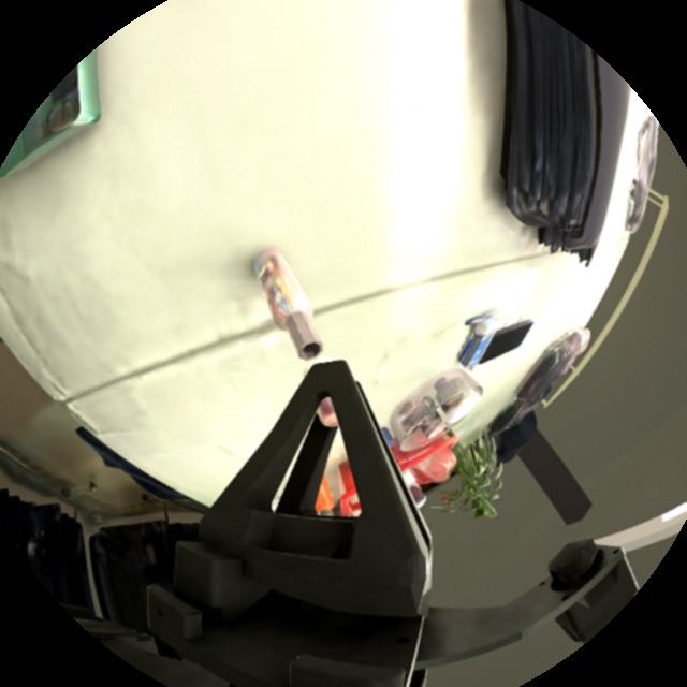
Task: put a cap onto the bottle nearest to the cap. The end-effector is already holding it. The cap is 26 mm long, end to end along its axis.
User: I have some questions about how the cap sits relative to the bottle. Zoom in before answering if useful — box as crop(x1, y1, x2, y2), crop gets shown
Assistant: crop(260, 320, 370, 430)
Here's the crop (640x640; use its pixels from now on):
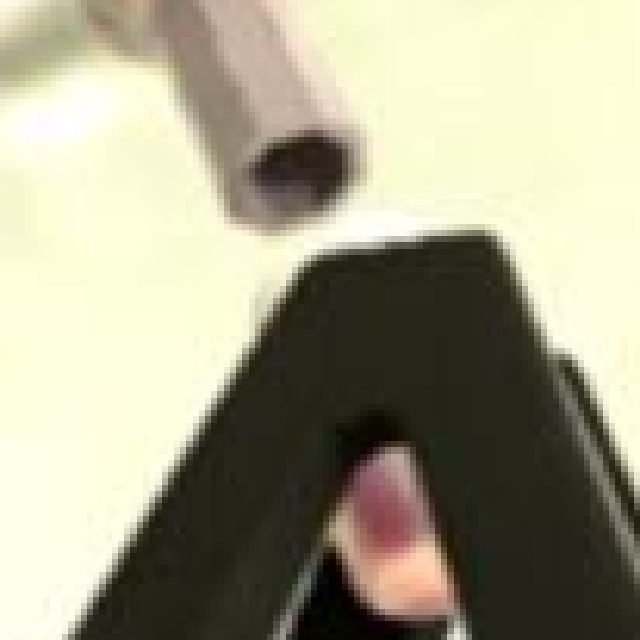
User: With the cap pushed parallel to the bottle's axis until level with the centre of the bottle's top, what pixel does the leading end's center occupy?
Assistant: [306, 201]
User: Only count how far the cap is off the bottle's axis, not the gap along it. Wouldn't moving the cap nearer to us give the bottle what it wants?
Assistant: Yes
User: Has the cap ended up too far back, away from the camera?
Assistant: Yes
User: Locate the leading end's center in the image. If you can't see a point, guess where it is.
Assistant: [347, 284]
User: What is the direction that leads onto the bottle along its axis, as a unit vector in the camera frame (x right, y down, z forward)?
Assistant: [-0.41, -0.64, 0.65]
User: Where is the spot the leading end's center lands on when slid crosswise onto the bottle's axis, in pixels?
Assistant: [337, 261]
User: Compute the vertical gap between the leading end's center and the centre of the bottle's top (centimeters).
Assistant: 0.95 cm
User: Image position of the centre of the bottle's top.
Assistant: [296, 178]
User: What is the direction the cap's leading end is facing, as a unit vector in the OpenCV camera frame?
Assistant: [-0.39, -0.66, 0.64]
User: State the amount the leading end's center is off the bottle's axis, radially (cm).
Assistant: 0.31 cm
